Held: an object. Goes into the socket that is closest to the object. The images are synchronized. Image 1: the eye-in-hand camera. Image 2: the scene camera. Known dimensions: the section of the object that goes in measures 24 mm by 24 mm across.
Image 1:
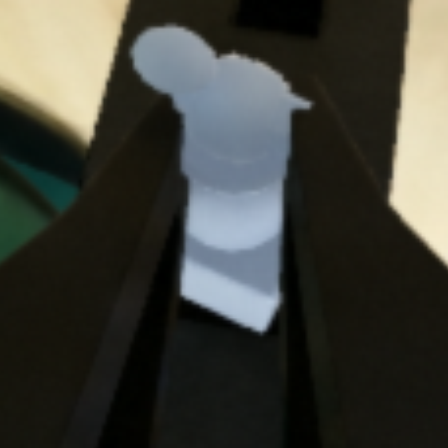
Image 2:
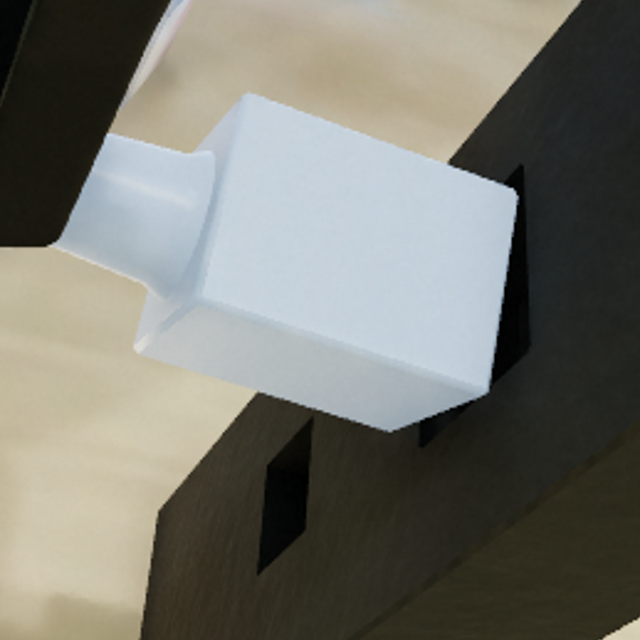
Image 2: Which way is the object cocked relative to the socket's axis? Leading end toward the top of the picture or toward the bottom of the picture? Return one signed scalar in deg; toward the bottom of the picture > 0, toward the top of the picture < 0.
2

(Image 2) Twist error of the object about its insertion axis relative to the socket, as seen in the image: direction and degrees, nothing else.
clockwise 16°

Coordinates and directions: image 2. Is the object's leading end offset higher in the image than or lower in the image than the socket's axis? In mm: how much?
1.4 mm lower

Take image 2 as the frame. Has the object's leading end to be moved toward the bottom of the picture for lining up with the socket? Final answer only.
no

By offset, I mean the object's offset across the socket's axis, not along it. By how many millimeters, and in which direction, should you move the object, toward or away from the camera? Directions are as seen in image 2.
1.5 mm toward the camera

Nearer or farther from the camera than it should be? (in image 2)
farther

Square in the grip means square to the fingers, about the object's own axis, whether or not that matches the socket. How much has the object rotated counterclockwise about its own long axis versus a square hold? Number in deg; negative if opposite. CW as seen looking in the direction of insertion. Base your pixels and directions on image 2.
-23

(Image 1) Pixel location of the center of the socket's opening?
(230, 258)

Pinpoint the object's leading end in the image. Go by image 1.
(230, 245)

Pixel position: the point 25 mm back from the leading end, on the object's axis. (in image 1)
(232, 208)

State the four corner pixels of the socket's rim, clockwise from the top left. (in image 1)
(174, 181), (312, 203), (290, 337), (144, 312)

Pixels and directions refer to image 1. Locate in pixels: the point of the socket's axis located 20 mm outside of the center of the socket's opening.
(228, 229)

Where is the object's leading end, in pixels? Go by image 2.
(455, 316)

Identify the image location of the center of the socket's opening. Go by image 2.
(470, 307)

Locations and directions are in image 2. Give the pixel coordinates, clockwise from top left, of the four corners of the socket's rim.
(523, 160), (530, 350), (418, 452), (422, 273)

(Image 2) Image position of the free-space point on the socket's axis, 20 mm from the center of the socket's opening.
(308, 257)

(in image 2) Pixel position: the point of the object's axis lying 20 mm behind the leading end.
(295, 262)

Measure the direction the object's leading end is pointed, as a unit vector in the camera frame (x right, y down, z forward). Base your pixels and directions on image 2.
[0.92, 0.32, 0.24]

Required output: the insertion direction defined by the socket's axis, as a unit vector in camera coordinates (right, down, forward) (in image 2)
[0.92, 0.29, 0.25]

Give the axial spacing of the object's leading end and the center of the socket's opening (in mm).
0.9

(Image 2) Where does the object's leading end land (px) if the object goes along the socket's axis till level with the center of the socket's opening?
(461, 318)

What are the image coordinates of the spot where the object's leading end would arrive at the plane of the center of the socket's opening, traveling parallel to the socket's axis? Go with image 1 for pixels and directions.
(230, 247)
